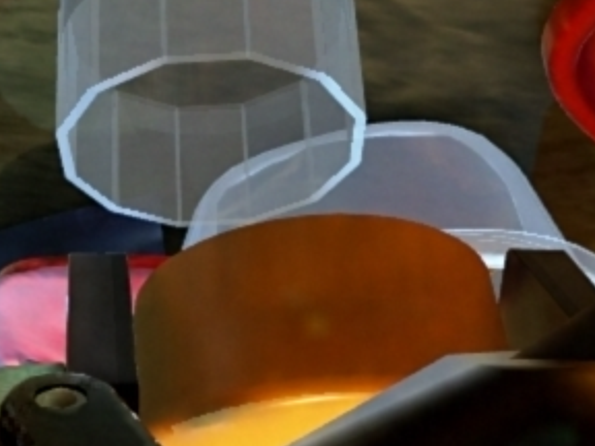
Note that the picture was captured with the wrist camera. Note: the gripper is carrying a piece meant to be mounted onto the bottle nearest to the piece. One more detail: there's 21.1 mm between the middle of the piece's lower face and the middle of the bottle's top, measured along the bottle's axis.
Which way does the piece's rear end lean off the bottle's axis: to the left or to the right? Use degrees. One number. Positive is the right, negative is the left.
1
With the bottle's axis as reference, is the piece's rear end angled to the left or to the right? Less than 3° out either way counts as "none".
none
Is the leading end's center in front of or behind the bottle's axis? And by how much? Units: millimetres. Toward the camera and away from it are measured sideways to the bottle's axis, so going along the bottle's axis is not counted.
5.8 mm behind
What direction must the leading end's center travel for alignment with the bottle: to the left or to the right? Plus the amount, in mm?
11.5 mm left
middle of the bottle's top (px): (211, 146)
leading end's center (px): (310, 303)
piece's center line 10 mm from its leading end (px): (317, 374)
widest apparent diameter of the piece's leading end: 357 px
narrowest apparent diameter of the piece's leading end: 161 px
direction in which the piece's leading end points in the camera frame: [-0.03, -0.89, 0.45]
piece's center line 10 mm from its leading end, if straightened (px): (316, 374)
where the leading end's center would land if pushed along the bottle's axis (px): (299, 164)
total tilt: 1°
